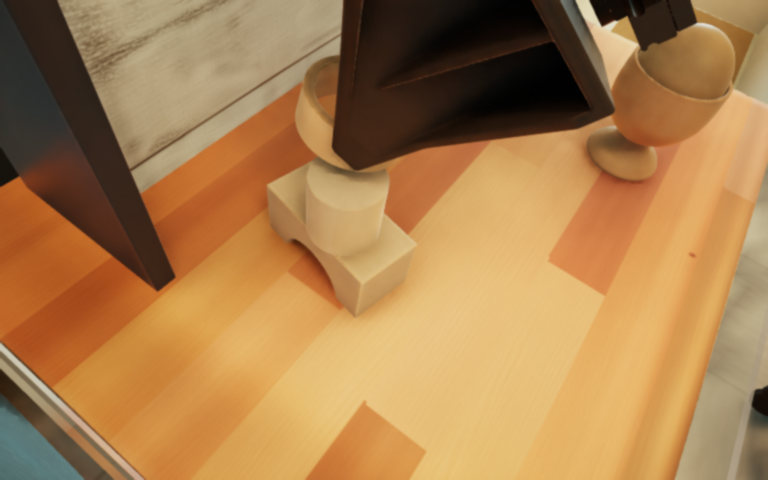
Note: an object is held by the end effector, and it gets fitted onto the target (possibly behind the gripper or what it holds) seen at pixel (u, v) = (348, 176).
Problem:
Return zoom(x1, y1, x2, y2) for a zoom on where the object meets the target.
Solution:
zoom(230, 40, 430, 240)
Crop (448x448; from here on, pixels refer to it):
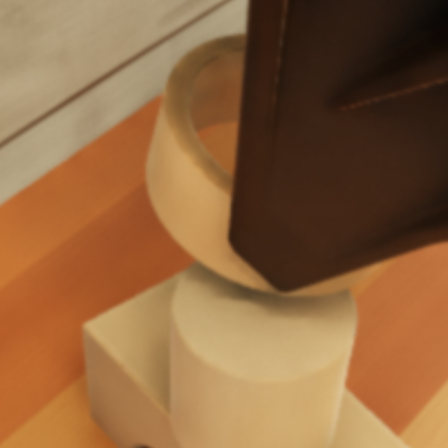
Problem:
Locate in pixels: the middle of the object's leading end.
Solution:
(272, 197)
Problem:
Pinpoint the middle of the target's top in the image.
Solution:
(265, 306)
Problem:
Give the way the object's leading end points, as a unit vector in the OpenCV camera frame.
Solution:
[-0.32, 0.52, 0.79]
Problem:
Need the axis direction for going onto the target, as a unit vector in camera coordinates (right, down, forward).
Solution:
[-0.13, 0.57, 0.81]
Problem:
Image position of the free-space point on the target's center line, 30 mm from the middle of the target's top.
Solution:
(282, 153)
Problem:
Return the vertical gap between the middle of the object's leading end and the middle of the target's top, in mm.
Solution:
7.0 mm
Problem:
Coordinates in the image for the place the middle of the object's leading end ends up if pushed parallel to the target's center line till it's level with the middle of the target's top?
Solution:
(269, 229)
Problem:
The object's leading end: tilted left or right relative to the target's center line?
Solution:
Left
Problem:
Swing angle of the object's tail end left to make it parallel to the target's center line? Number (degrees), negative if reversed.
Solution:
11
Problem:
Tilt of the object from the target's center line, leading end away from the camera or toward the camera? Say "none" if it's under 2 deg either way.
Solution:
none
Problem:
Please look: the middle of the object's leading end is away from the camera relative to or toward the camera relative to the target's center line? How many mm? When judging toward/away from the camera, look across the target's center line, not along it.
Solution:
Away, 16.9 mm
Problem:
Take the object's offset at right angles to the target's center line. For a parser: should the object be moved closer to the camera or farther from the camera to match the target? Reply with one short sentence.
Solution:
It should be moved closer to the camera.
